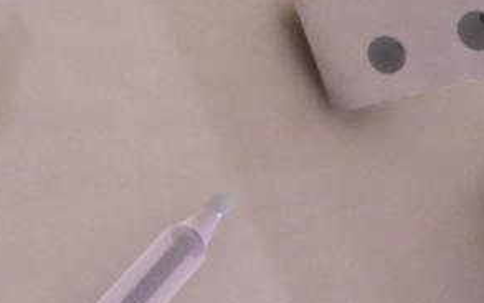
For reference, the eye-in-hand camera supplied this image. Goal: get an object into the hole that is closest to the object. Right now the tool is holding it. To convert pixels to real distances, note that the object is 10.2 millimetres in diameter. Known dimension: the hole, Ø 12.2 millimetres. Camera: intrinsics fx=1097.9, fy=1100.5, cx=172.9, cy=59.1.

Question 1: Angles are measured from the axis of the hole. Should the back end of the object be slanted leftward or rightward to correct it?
It should be slanted rightward.

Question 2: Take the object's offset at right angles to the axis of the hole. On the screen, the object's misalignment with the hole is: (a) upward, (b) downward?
(a) upward

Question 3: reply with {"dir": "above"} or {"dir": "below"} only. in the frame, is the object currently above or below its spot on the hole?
{"dir": "above"}

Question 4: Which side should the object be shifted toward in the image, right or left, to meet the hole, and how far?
Left, 4.4 mm

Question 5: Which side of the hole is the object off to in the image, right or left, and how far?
Right, 4.4 mm

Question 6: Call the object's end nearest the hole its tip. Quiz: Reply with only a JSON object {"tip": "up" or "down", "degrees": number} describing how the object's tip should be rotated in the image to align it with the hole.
{"tip": "down", "degrees": 12}

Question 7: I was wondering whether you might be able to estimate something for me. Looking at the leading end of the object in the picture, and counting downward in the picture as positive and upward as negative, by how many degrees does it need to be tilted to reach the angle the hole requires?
+12°
